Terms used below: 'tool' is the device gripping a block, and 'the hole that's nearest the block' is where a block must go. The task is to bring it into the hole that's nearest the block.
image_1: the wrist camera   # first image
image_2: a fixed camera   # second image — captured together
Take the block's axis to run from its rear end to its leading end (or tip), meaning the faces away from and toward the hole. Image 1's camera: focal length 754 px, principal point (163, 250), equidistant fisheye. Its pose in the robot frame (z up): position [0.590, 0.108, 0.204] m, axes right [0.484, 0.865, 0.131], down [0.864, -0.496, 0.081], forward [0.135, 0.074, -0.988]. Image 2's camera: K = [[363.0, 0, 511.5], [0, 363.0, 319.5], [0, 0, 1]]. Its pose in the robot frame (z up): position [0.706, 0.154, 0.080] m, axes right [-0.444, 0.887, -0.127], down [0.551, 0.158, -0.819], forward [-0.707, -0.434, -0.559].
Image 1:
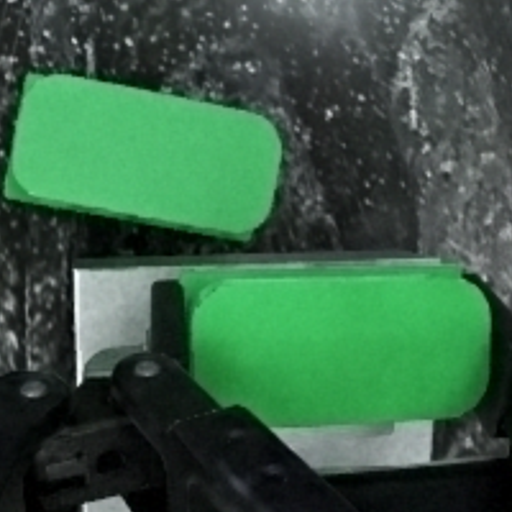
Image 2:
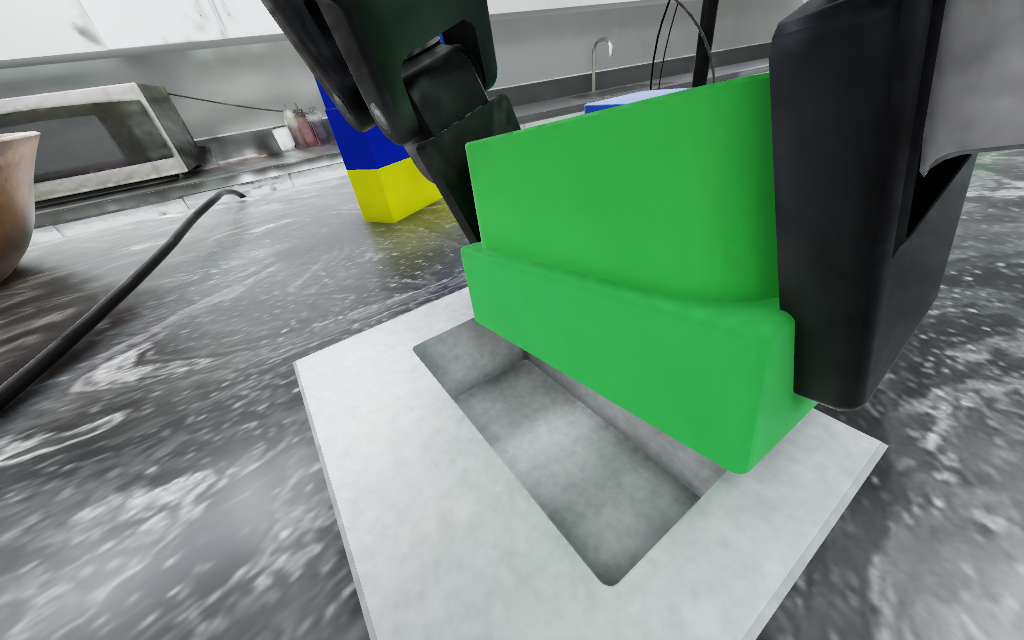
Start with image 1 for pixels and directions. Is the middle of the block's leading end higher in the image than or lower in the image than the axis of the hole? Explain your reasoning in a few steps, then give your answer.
Leading end at (311, 332), hole at (279, 384)
Gap along the axis ≈ 7.3 mm
Pushed straight in, it lands at (302, 327)
Its miss has a component of 56.4 px toward the top of the picture
Scale that way ≈ 3.9 px/mm
Offset = 56.4 / 3.9 = 14.5 mm
Answer: Higher
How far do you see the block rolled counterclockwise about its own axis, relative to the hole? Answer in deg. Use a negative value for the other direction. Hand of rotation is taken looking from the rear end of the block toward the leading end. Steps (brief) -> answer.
Across its leading end, its midline runs from (311, 267) to (311, 396)
Matched to the hole, that would run from (311, 267) to (311, 396)
So it's rolled about 0°
Answer: 0
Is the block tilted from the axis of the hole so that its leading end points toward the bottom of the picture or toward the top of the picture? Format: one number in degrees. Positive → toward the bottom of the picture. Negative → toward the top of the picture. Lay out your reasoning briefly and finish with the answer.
Leading end at (311, 332)
30 mm back along its center line: (338, 348)
If it were straight, that would be at (358, 360)
The difference has a component of 12.5 px toward the top of the picture
At about 4.85 px/mm, that's 12.5 / 4.85 = 2.6 mm
Its rear end leans asin(2.6 / 30) = 5° that way, so its leading end points toward the bottom of the picture
Answer: 5
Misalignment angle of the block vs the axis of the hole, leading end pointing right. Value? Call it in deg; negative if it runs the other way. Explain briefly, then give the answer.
Leading end at (311, 332)
30 mm back along its center line: (338, 348)
If it were straight, that would be at (358, 360)
The difference has a component of 20.1 px left
At about 4.59 px/mm, that's 20.1 / 4.59 = 4.4 mm
Its rear end leans asin(4.4 / 30) = 8° that way, so its leading end points right
Answer: 8
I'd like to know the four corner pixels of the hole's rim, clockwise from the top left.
(149, 325), (399, 313), (393, 434), (151, 455)
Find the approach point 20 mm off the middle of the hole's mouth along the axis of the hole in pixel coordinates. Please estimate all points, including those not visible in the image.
(303, 406)
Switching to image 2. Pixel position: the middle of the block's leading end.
(616, 338)
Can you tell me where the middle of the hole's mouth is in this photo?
(544, 384)
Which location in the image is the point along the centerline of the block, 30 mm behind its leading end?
(613, 176)
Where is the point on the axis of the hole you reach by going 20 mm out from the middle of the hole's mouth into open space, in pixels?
(535, 301)
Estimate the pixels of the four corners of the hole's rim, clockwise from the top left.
(410, 347), (517, 296), (754, 442), (608, 592)
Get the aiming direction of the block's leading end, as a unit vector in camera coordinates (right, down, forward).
[0.14, 0.90, 0.41]
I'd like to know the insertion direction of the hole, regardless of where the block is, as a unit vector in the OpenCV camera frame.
[0.13, 0.82, 0.56]
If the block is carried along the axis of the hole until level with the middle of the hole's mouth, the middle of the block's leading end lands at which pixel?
(615, 365)
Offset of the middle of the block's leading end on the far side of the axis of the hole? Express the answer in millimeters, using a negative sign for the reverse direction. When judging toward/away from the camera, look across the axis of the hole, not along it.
5.5
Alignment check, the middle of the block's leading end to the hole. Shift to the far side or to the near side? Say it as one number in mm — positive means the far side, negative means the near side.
-5.5
